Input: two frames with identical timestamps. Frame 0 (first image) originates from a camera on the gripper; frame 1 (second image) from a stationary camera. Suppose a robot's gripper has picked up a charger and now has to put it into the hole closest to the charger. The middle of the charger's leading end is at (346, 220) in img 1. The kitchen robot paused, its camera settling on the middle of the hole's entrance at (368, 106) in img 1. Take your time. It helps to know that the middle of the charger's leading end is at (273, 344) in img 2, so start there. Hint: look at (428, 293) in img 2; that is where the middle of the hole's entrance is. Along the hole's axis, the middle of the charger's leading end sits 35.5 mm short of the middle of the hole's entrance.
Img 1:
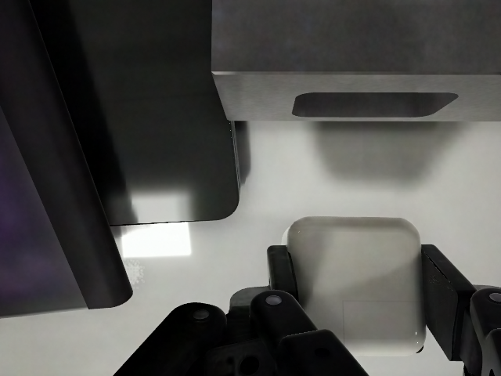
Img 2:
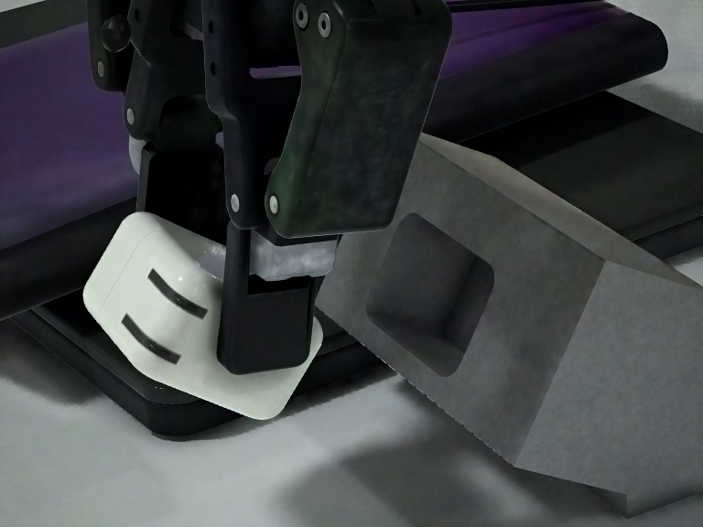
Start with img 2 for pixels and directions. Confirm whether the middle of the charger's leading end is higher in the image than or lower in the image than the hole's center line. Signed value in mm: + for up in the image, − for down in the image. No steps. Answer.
-22.8
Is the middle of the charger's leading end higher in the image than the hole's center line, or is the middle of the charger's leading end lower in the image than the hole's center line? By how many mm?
Lower, 22.8 mm
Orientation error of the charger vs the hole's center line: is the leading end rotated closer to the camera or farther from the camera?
Farther
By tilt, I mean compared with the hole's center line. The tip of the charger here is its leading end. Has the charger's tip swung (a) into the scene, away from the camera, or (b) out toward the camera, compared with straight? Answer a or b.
a
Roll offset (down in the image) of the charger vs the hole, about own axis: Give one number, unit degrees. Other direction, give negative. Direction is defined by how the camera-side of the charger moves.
3.7
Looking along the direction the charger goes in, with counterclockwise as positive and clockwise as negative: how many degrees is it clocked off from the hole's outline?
-3.7°
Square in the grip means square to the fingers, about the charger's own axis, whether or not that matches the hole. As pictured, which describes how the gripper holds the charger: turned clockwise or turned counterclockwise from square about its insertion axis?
It's held turned clockwise from square.
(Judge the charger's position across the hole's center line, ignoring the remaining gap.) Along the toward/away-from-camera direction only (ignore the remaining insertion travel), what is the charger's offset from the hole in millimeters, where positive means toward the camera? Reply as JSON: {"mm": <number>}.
{"mm": -8.6}
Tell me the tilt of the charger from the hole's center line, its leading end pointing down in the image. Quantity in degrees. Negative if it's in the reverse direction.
6.6
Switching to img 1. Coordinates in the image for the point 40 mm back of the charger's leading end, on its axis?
(350, 336)
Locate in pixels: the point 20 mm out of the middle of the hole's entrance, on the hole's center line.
(369, 169)
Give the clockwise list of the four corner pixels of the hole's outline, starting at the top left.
(296, 92), (465, 92), (428, 117), (290, 117)
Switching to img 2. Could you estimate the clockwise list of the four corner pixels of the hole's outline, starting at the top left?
(406, 206), (500, 271), (451, 384), (360, 313)
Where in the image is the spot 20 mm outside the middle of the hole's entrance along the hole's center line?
(365, 275)
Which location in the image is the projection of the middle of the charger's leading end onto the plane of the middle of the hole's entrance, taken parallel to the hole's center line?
(385, 374)
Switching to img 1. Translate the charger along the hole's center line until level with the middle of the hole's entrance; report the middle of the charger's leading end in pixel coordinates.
(346, 122)
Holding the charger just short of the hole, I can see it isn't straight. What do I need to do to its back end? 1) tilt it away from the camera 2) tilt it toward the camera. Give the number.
1
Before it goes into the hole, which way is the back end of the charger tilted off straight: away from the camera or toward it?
The back end is tilted 6.6° toward the camera.
